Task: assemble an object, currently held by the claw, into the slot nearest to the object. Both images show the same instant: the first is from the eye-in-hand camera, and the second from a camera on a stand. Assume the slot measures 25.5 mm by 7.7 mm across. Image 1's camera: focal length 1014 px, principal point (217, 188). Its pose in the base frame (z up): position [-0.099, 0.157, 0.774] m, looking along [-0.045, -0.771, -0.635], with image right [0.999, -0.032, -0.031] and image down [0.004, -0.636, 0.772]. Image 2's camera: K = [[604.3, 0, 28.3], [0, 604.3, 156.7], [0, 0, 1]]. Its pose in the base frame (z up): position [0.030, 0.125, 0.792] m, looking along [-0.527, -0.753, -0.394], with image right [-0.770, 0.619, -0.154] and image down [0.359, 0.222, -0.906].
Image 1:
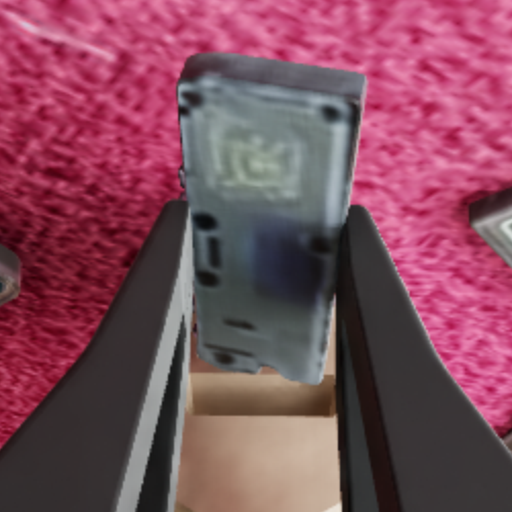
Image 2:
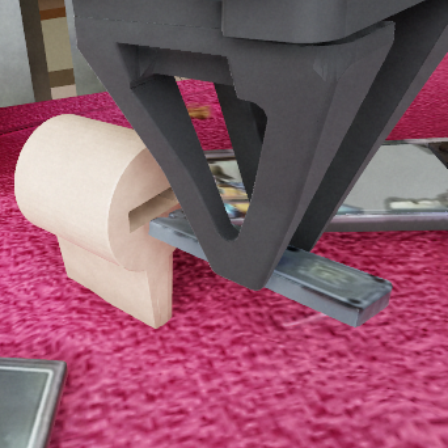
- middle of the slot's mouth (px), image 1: (258, 394)
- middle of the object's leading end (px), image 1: (260, 366)
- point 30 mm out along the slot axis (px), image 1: (257, 294)
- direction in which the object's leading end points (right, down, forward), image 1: [0.02, 0.65, 0.76]
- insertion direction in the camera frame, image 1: [0.03, 0.64, 0.77]
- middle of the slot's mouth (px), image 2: (155, 206)
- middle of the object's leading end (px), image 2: (165, 218)
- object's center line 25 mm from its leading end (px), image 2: (232, 245)
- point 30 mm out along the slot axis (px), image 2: (236, 236)
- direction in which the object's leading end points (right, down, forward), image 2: [-0.62, -0.24, 0.75]
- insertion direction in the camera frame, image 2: [-0.62, -0.22, 0.75]
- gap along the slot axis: 4 mm
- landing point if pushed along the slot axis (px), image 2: (155, 215)
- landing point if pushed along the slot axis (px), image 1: (260, 378)
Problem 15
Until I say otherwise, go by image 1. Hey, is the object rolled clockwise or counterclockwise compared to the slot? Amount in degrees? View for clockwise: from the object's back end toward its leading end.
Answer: 13° clockwise
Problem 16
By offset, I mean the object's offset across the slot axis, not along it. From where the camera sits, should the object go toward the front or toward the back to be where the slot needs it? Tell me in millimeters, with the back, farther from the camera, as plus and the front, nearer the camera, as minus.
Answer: -3 mm
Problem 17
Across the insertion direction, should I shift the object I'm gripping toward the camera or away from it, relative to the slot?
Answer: I should shift it toward the camera.
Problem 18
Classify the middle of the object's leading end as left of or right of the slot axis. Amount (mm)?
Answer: 0 mm
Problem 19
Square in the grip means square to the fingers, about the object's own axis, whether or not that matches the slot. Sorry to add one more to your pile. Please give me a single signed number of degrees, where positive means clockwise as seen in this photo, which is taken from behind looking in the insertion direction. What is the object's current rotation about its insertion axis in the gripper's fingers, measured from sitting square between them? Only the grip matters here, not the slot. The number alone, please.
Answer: 11
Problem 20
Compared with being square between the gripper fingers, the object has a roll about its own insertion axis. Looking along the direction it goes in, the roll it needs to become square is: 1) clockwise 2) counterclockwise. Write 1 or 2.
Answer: 2
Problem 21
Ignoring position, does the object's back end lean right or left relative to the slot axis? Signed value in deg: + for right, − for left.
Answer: 0
